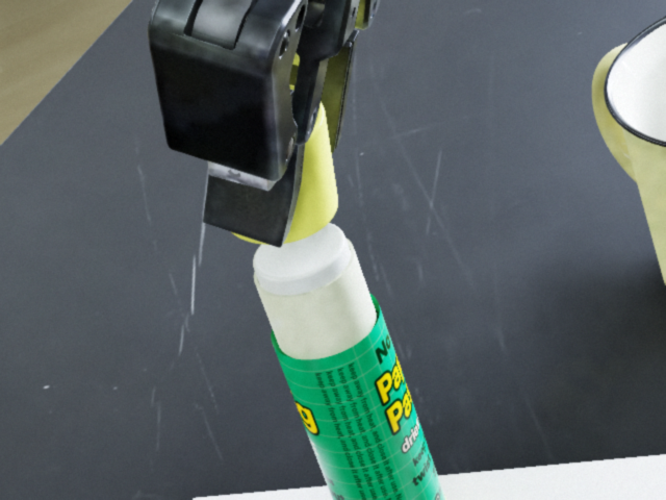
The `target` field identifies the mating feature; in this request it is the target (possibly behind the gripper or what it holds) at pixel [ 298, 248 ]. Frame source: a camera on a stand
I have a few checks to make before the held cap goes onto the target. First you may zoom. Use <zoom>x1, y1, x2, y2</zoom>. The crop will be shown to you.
<zoom>160, 110, 350, 300</zoom>
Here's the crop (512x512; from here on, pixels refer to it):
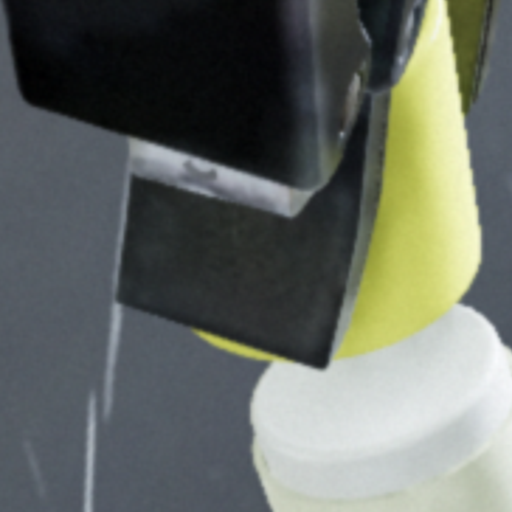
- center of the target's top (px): x=373, y=374
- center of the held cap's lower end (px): x=323, y=262
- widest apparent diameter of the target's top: 257 px
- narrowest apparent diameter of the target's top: 140 px
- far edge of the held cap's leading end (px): x=293, y=170
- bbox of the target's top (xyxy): [249, 294, 498, 457]
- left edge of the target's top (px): x=248, y=419

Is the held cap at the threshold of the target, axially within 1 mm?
no
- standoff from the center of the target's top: 7.0 mm
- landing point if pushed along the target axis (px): x=345, y=320

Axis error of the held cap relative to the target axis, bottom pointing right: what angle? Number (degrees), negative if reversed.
-9

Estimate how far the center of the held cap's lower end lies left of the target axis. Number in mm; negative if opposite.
+0.7

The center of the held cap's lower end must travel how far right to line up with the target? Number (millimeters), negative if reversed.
+0.7

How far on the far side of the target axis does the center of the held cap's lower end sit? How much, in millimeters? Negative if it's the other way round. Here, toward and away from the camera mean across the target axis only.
+10.6

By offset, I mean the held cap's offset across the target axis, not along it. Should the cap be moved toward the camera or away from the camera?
toward the camera

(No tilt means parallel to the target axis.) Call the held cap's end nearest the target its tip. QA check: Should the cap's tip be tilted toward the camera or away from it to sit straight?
The tip should be tilted 7° toward the camera.
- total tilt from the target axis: 11°
